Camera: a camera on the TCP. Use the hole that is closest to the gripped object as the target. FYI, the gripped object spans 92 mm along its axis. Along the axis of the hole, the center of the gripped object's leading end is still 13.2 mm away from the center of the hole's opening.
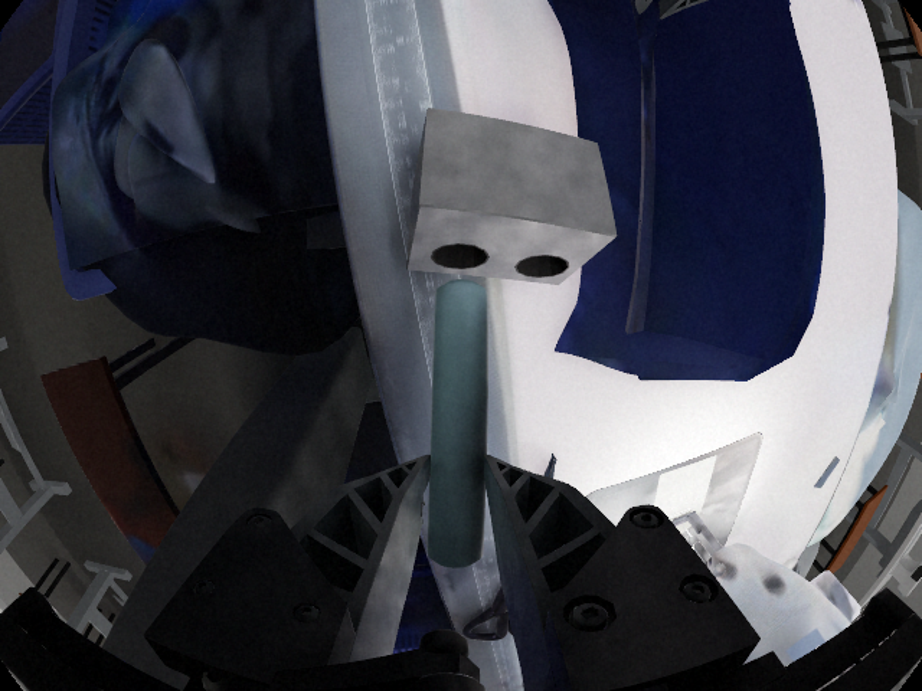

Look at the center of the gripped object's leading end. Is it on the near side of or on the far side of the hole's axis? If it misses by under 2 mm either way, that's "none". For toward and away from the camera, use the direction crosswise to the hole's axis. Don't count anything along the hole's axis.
Near side
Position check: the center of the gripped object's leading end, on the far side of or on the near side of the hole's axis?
Near side
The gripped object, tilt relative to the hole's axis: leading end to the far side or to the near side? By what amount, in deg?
0°
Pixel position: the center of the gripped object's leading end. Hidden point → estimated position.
[461, 285]
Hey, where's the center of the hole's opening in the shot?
[459, 257]
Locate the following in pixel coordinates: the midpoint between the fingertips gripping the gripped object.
[456, 461]
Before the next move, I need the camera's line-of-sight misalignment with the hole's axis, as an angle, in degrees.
64°
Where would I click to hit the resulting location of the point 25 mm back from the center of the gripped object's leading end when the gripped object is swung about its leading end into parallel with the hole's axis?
[461, 357]
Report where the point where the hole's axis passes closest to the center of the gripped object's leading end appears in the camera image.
[459, 290]
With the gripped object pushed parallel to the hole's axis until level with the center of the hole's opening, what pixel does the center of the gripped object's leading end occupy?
[462, 251]
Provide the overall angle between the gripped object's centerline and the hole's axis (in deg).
1°
